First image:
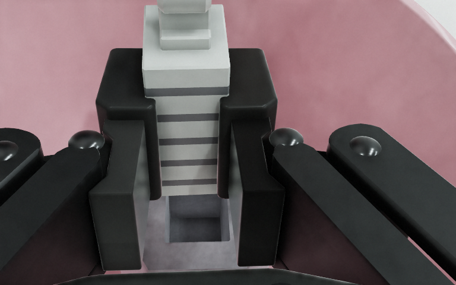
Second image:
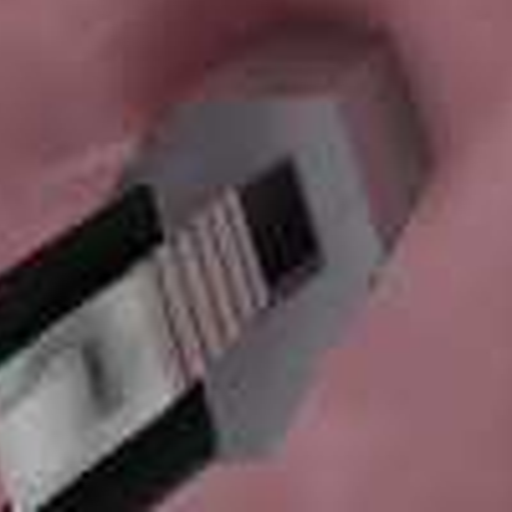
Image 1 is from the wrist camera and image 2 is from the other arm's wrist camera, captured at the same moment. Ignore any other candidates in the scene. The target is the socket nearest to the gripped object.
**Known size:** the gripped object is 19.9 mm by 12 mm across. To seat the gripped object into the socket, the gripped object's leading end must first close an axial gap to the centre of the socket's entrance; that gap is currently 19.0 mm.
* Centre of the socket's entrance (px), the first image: (196, 199)
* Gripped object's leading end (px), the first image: (188, 150)
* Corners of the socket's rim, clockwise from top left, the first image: (166, 161), (224, 161), (230, 241), (164, 242)
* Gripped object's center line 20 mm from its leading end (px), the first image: (186, 73)
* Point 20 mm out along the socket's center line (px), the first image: (197, 137)
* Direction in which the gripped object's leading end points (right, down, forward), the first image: [-0.05, 0.61, 0.79]
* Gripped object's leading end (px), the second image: (160, 310)
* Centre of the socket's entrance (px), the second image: (217, 274)
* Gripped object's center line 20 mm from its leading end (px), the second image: (103, 366)
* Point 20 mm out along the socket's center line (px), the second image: (185, 314)
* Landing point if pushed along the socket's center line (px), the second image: (192, 272)
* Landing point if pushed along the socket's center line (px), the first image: (188, 208)

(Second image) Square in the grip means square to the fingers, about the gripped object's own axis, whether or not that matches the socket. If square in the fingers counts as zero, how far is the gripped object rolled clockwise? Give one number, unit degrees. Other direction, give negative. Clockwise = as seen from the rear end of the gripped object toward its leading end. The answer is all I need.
-1.4

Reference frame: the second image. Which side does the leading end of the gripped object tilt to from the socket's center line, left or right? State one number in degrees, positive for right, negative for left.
3.8

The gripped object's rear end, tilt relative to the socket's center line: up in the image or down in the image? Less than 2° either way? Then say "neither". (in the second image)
neither

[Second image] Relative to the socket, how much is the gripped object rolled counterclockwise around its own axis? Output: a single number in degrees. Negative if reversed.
1.4
